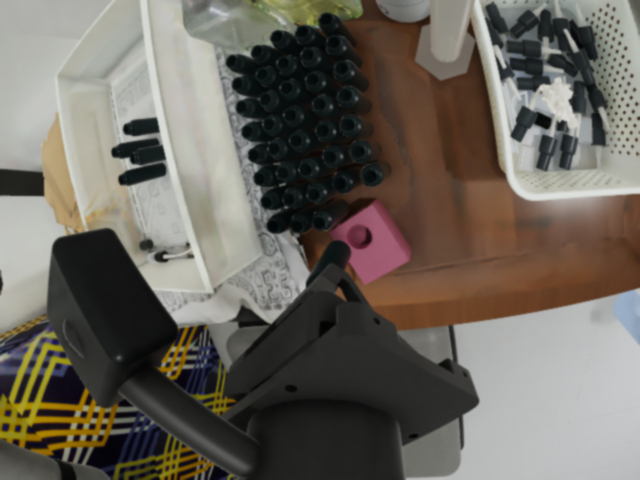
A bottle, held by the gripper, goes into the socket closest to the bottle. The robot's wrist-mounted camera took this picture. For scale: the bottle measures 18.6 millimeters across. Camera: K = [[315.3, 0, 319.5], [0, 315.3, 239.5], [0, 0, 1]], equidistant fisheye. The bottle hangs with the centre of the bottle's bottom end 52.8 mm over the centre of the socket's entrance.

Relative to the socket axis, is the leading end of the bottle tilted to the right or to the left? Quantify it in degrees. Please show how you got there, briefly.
Leading end at [338, 252]
10 mm back along its center line: [336, 257]
If it were straight, that would be at [334, 256]
The difference has a component of 1.2 px to the right
At about 1.38 px/mm, that's 1.2 / 1.38 = 0.9 mm
Its rear end leans asin(0.9 / 10) = 5° that way, so its leading end points to the left
=> 5° left
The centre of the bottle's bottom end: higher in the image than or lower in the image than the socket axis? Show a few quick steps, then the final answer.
Leading end at [338, 252], socket at [359, 237]
Gap along the axis ≈ 52.8 mm
Pushed straight in, it lands at [355, 232]
Its miss has a component of 3.7 px toward the top of the picture
Scale that way ≈ 1.09 px/mm
Offset = 3.7 / 1.09 = 3.4 mm
=> Higher
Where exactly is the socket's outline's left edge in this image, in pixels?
[346, 235]
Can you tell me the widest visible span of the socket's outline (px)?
26
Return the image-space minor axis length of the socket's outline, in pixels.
24
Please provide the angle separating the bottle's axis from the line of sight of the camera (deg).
25
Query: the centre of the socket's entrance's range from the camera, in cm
27.8 cm
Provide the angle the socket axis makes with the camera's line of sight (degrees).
20
